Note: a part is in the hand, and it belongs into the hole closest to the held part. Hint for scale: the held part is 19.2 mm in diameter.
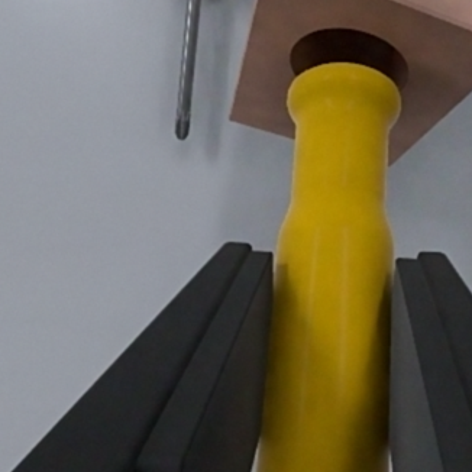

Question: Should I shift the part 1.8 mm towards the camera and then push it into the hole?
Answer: No. Tilt the part's back end 6° left, pivoting on its leading end. Then make that move, and guide it straight in.
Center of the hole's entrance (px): (348, 70)
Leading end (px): (344, 93)
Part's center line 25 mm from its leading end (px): (336, 232)
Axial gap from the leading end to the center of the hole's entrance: 3.6 mm
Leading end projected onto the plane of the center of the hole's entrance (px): (347, 76)
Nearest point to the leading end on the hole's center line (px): (345, 88)
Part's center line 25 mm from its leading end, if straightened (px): (320, 230)
